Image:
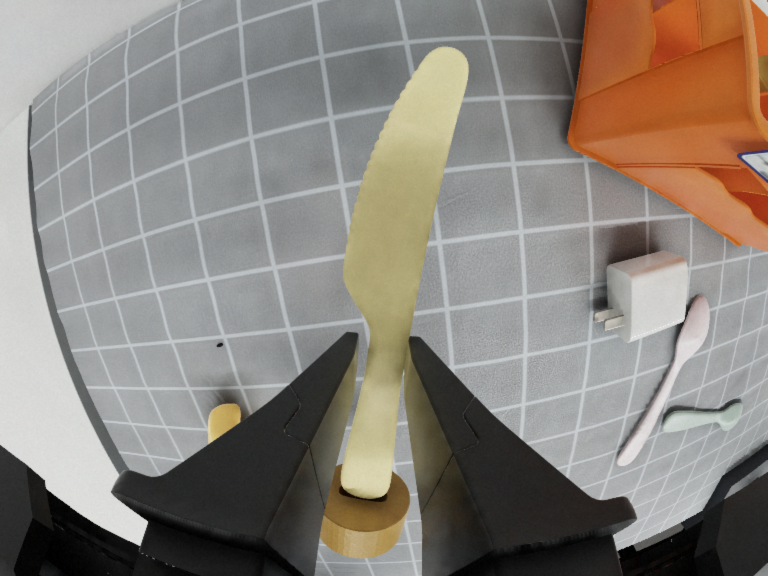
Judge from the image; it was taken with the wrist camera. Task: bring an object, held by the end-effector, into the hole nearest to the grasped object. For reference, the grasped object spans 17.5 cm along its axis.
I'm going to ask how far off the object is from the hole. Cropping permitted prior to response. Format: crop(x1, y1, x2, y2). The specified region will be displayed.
crop(240, 340, 450, 550)
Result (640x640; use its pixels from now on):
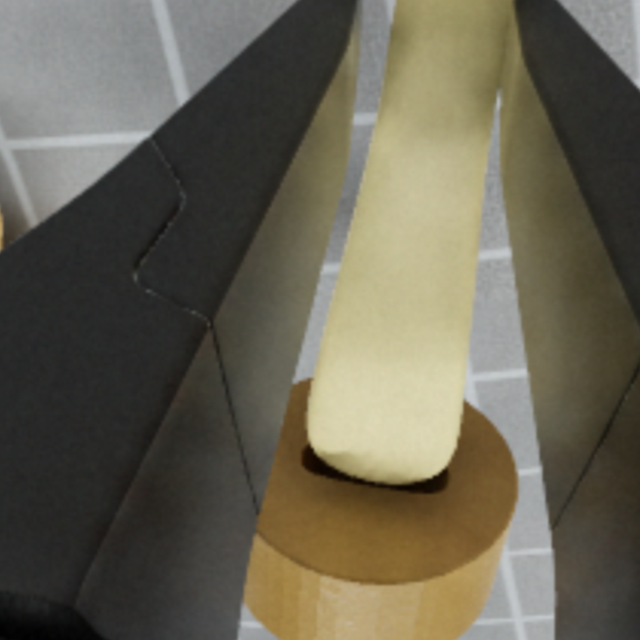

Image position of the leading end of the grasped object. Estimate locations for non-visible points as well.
(374, 475)

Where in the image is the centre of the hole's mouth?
(375, 467)

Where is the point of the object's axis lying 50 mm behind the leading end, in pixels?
(405, 272)

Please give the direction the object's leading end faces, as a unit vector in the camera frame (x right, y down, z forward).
[-0.12, 0.91, 0.40]

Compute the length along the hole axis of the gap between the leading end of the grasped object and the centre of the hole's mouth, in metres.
0.003 m

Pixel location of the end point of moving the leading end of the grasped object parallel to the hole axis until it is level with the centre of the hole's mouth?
(373, 485)

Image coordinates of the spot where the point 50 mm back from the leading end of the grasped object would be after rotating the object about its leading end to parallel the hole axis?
(407, 235)

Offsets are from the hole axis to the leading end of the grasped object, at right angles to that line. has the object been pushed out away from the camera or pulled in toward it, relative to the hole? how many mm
pulled in toward the camera, 4 mm

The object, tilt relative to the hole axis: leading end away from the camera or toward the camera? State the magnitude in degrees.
Away, 8°

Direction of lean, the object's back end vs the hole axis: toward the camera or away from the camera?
Toward
